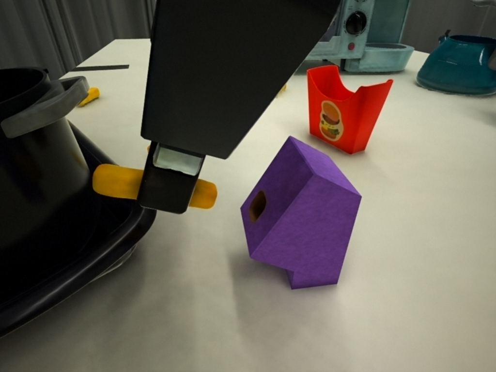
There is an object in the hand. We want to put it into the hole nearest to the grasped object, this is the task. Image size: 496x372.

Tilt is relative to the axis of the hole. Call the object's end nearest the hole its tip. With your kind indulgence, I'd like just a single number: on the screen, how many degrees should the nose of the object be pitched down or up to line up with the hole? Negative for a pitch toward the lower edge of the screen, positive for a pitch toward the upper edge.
-12.0°
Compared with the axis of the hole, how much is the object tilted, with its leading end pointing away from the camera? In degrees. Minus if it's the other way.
-7.8
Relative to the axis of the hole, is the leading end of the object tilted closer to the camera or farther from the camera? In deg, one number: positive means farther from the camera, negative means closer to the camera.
-7.8
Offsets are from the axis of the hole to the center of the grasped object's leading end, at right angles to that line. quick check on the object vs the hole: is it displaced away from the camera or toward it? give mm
away from the camera, 4.1 mm
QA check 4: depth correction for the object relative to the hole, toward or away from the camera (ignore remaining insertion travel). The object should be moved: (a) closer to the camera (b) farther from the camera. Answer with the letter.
a
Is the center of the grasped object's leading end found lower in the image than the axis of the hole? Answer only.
Yes
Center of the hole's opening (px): [257, 206]
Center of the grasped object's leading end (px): [216, 196]
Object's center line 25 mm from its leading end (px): [162, 188]
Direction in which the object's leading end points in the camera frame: [0.95, 0.16, 0.26]
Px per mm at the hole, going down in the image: 2.0
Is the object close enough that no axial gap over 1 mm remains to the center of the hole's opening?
No
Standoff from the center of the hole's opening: 20.7 mm
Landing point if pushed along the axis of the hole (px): [252, 210]
